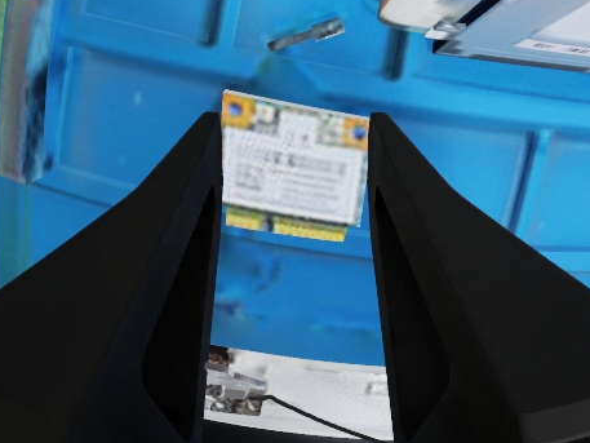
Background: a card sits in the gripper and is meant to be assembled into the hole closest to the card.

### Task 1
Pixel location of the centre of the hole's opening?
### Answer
[290, 162]

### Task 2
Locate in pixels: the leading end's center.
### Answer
[291, 167]

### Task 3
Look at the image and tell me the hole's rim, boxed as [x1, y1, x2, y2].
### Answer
[52, 45, 535, 250]

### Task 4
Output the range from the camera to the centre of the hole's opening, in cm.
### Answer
12.5 cm

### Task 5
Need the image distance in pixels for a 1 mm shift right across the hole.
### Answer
4.6

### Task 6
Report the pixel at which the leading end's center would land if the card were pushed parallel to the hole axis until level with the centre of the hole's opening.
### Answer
[292, 161]

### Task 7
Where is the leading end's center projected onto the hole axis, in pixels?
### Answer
[289, 168]

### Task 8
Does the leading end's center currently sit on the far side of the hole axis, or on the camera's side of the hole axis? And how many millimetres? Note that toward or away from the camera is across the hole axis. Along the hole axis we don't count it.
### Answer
Camera's side, 0.3 mm

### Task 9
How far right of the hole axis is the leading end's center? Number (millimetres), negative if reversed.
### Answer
0.5

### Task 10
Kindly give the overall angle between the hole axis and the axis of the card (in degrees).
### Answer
3.1 degrees
